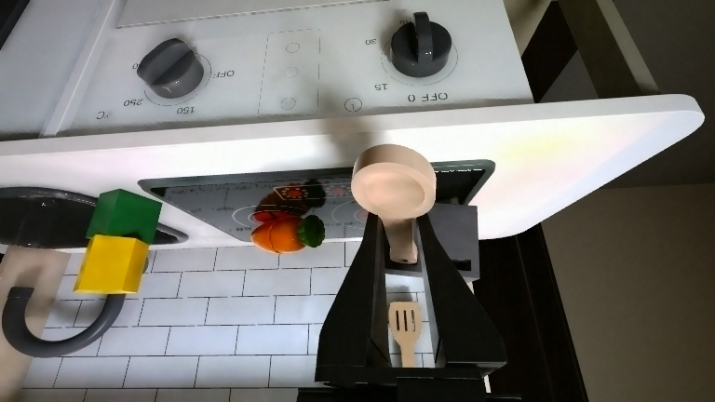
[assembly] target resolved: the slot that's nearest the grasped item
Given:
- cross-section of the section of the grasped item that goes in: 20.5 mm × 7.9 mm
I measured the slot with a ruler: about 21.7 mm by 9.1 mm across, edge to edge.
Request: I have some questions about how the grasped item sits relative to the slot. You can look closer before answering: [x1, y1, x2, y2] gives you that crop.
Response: [350, 190, 450, 290]
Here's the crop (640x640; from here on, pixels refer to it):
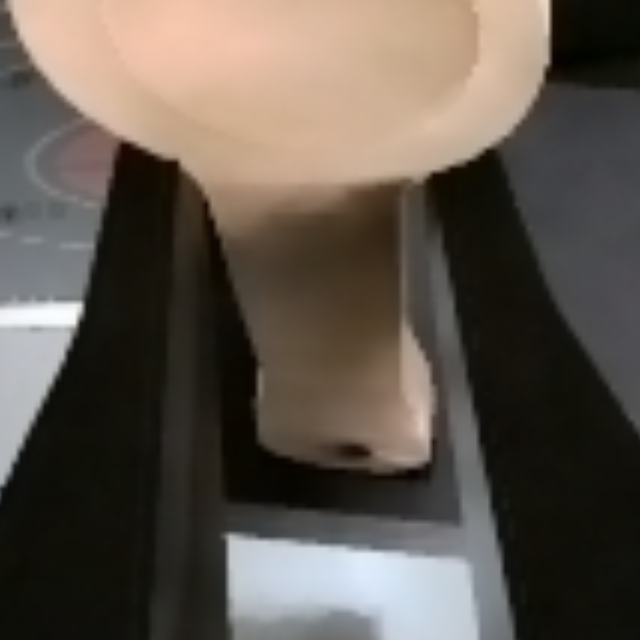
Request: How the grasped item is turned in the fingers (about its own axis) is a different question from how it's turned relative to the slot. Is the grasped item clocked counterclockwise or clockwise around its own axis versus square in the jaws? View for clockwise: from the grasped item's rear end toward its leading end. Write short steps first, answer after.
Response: Across its leading end, its midline runs from [306, 434] to [391, 442]
Square in the fingers, that would run from [306, 440] to [391, 436]
So it's rolled about 9° clockwise
=> clockwise
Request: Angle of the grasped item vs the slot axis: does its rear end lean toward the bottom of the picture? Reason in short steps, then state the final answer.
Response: Leading end at [348, 438]
50 mm back along its center line: [333, 318]
If it were straight, that would be at [381, 352]
The difference has a component of 35.4 px toward the top of the picture
At about 9.57 px/mm, that's 35.4 / 9.57 = 3.7 mm
Its rear end leans asin(3.7 / 50) = 4° that way, so its leading end points toward the bottom of the picture
=> no
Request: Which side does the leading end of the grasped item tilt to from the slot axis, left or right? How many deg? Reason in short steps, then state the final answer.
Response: Leading end at [348, 438]
50 mm back along its center line: [333, 318]
If it were straight, that would be at [381, 352]
The difference has a component of 44.6 px left
At about 9.9 px/mm, that's 44.6 / 9.9 = 4.5 mm
Its rear end leans asin(4.5 / 50) = 5° that way, so its leading end points right
=> 5 degrees right
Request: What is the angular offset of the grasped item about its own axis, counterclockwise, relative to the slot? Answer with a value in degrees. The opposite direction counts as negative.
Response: -1
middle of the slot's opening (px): [347, 439]
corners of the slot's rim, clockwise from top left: [264, 395], [435, 412], [432, 483], [259, 465]
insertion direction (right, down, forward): [0.09, 0.36, 0.93]
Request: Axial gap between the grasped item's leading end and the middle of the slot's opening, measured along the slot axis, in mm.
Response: Hard to tell from nearly end-on: about 0 to 9 mm. A look from the side would settle it.
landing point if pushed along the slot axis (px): [348, 439]
